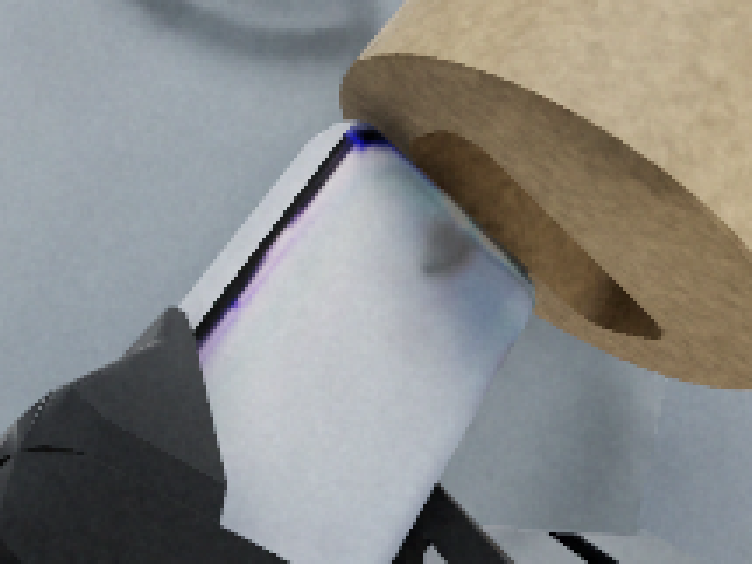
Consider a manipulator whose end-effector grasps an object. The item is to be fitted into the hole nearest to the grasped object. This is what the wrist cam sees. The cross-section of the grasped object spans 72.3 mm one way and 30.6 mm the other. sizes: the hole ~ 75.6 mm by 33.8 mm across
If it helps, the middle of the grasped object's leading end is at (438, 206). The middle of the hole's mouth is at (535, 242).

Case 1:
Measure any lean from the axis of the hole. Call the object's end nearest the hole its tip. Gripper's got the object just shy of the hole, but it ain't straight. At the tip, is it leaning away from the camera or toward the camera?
Away

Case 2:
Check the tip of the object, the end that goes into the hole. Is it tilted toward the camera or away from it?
Away from it

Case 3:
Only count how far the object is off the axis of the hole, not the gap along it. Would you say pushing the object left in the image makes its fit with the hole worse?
Yes

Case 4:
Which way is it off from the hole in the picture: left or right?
Left

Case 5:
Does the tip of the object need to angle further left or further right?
Further right

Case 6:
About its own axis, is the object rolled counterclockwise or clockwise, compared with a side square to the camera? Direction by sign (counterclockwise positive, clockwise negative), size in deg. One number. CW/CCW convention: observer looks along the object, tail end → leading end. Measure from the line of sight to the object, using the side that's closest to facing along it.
-21

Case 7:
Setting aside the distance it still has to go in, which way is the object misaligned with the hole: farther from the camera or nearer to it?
Farther

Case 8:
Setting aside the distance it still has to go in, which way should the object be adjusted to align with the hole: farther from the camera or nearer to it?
Nearer
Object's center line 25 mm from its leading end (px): (388, 282)
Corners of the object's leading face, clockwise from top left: (333, 134), (368, 113), (541, 278), (493, 281)
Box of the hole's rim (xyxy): [409, 130, 661, 339]
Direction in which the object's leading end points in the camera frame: [0.52, -0.78, 0.35]
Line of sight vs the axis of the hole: 71°
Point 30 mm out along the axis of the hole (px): (464, 344)
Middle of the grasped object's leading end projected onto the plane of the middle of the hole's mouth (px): (442, 200)
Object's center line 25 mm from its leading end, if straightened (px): (381, 281)
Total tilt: 9°
